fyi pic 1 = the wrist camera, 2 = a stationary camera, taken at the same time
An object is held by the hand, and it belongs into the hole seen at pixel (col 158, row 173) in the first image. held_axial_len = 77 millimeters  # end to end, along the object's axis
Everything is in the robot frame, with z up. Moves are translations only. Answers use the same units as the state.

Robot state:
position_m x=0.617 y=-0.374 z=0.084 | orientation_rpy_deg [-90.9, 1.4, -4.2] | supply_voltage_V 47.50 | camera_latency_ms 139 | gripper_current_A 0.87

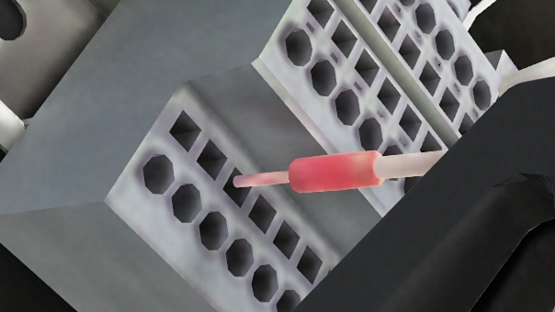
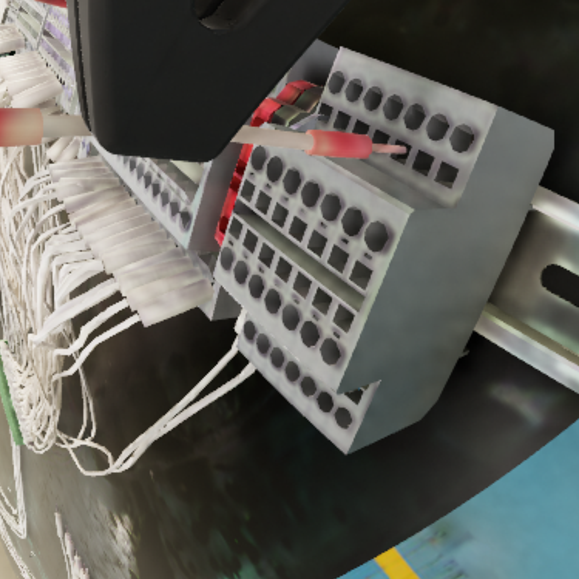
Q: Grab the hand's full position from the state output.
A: x=0.617 y=-0.374 z=0.084
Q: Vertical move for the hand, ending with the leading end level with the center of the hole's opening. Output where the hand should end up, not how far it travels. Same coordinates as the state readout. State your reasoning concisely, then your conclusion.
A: Now at x=0.617 y=-0.374 z=0.084
Move by x=0.000 y=0.000 z=-0.002
x: 0.617 + 0.000 = 0.617
y: -0.374 + 0.000 = -0.374
z: 0.084 - 0.002 = 0.082
Answer: x=0.617 y=-0.374 z=0.082
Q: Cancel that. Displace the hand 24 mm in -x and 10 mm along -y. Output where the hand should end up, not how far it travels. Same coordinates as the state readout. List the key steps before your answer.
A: Now at x=0.617 y=-0.374 z=0.084
Move by x=-0.024 y=-0.010 z=0.000
x: 0.617 - 0.024 = 0.593
y: -0.374 - 0.010 = -0.384
z: 0.084 + 0.000 = 0.084
Answer: x=0.593 y=-0.384 z=0.084
